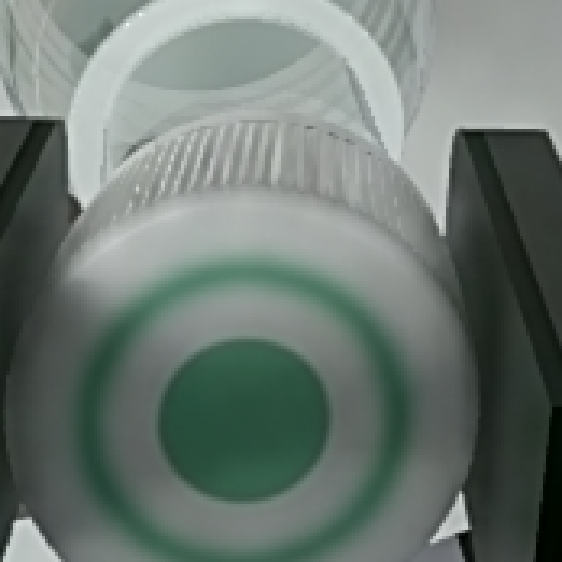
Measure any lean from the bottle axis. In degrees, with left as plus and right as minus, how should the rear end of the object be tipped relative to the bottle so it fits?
-6°
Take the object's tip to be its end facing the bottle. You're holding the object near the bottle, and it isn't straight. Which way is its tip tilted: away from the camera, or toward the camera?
away
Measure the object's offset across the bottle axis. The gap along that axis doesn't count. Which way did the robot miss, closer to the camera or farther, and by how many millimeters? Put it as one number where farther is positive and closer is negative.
+2 mm
